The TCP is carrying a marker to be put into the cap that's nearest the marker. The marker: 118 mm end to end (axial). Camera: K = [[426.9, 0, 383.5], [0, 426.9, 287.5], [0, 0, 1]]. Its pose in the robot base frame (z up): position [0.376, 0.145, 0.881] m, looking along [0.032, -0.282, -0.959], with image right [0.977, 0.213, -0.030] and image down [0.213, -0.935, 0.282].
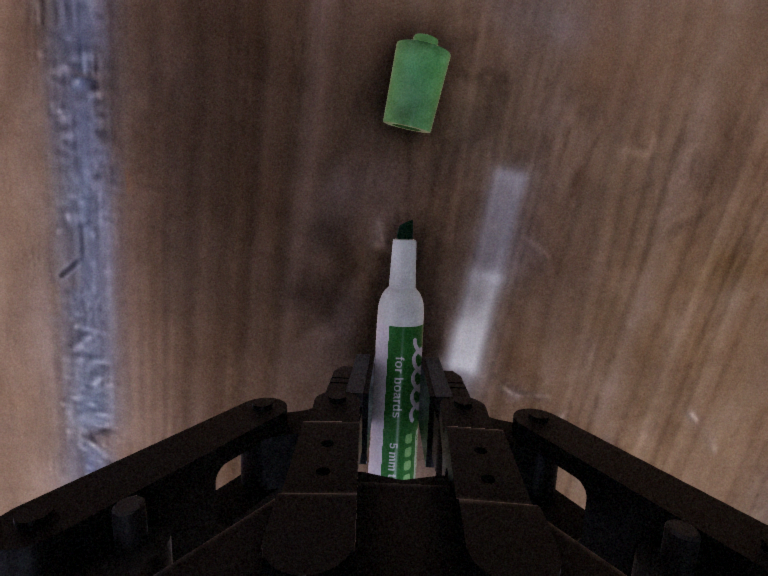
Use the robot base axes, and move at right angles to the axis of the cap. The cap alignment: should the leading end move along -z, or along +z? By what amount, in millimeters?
Can't tell exactly from this view: somewhere between 8 mm -z and 8 mm +z. A closer look or another angle would help.

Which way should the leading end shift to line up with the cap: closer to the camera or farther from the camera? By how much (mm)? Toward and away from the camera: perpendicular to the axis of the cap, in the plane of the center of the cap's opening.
Unclear from this view: probably between 10 mm closer and 5 mm farther. I'd look again from closer, or from another side.

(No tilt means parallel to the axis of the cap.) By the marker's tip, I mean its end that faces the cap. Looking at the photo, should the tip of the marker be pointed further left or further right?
It should be pointed further right.

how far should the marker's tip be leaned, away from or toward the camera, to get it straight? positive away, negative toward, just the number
-7.4°

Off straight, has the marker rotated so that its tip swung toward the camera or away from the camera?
Away from the camera

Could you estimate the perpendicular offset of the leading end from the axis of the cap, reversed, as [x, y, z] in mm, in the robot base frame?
[-7.1, 0.0, -1.9]

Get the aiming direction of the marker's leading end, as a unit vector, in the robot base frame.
[-0.17, 0.98, -0.14]

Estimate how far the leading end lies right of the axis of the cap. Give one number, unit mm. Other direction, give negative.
+7

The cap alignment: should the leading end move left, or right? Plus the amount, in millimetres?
Left, 7 mm
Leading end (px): (408, 219)
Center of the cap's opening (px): (406, 127)
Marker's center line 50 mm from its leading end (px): (400, 362)
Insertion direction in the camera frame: [0.21, -0.94, -0.28]
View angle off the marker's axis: 89.4°
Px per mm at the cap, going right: 3.1
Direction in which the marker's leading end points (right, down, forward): [0.05, -0.99, -0.15]
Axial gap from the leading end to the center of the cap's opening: 28 mm
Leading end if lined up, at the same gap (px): (387, 214)
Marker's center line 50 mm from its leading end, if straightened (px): (377, 353)
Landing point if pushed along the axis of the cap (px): (428, 132)
